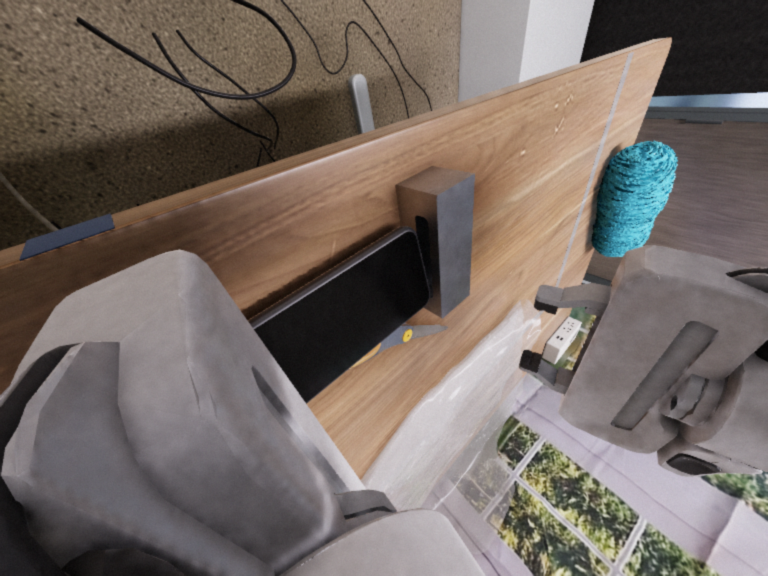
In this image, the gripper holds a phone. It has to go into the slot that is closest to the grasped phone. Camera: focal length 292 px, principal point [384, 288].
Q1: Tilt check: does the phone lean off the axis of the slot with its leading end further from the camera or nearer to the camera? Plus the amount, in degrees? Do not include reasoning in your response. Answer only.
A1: nearer, 0.9 degrees
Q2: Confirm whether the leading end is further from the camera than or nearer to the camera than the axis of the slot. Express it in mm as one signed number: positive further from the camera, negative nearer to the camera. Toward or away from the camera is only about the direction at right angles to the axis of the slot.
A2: 3
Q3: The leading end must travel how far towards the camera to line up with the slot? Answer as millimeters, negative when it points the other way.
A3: 3
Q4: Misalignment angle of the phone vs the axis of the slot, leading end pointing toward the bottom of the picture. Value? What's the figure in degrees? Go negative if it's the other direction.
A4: -0.3
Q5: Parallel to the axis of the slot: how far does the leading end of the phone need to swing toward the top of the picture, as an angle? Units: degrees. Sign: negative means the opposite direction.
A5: -0.3
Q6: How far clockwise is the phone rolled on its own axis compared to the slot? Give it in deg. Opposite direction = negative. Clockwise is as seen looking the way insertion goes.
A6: -9.0
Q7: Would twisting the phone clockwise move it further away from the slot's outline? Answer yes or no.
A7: No
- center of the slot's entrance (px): [424, 260]
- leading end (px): [421, 263]
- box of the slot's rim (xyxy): [415, 215, 432, 297]
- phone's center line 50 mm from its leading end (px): [375, 296]
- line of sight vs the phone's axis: 56.4 degrees
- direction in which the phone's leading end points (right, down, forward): [0.74, -0.53, 0.42]
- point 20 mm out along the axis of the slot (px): [407, 273]
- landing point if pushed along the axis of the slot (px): [423, 262]
